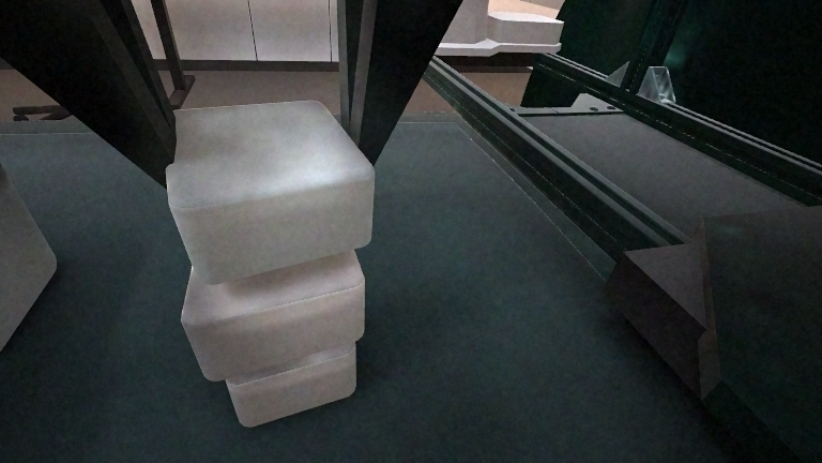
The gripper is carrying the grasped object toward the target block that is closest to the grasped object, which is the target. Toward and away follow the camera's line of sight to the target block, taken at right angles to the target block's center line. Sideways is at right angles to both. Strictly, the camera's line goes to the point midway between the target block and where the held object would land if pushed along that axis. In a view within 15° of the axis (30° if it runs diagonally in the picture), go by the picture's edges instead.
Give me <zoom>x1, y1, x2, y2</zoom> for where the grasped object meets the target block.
<zoom>110, 10, 480, 380</zoom>
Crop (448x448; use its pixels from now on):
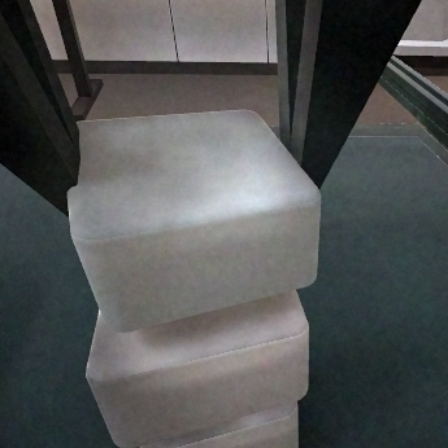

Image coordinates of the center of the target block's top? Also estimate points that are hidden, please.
(199, 291)

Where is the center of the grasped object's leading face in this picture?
(200, 246)

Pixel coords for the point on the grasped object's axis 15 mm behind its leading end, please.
(190, 187)

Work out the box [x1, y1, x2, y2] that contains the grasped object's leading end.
[89, 183, 322, 342]

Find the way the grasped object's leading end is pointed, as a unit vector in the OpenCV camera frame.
[-0.10, 0.74, 0.66]

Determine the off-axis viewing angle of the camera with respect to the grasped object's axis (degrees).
51

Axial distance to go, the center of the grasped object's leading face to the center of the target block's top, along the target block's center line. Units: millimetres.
7.9 mm

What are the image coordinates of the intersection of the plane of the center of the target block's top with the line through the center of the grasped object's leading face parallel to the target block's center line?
(204, 275)

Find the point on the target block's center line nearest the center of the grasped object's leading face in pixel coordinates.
(194, 261)

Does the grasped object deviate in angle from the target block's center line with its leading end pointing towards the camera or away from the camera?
away

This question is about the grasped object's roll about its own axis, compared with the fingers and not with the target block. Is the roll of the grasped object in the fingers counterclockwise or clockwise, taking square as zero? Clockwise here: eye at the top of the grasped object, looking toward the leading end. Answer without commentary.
counterclockwise

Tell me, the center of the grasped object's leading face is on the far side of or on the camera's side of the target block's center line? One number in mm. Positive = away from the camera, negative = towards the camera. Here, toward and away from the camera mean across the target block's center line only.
5.4

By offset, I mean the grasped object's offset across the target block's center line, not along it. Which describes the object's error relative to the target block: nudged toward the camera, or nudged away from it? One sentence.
It's nudged away from the camera.

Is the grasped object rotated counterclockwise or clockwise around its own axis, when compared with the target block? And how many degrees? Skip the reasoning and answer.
6° counterclockwise

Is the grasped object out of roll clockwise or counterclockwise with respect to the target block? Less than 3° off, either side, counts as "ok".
counterclockwise
